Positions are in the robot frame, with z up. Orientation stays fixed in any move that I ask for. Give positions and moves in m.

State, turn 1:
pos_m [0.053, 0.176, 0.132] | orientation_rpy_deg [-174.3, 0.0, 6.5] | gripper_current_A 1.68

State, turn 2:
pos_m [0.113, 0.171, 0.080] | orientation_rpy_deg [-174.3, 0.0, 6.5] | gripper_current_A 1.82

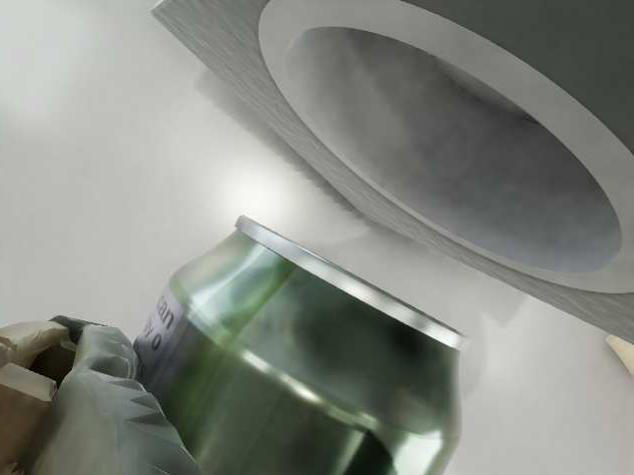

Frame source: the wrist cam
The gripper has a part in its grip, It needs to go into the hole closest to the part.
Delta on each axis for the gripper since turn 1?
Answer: [0.060, -0.005, -0.052]
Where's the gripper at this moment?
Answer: [0.113, 0.171, 0.080]
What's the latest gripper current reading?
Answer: 1.82 A
